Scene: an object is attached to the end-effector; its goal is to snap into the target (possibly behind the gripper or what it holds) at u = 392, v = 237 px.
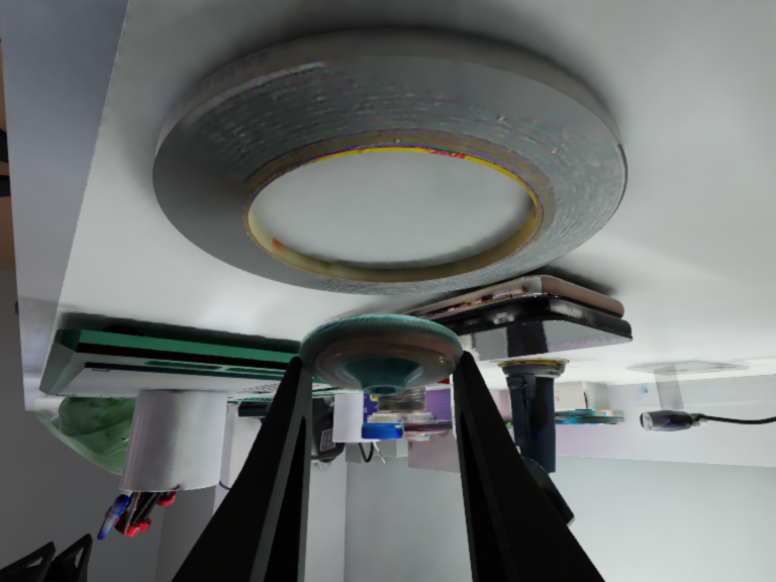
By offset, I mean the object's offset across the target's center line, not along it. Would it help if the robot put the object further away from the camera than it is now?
No

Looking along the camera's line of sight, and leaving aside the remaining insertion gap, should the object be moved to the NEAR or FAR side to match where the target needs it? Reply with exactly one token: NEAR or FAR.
NEAR

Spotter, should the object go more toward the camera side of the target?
Yes

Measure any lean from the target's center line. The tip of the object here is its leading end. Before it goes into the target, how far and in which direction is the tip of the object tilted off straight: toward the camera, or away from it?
11.1° away from the camera

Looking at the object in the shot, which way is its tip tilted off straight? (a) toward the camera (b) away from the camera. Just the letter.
b

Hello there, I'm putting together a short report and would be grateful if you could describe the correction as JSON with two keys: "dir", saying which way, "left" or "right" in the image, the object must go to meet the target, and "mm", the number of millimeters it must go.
{"dir": "right", "mm": 3.3}
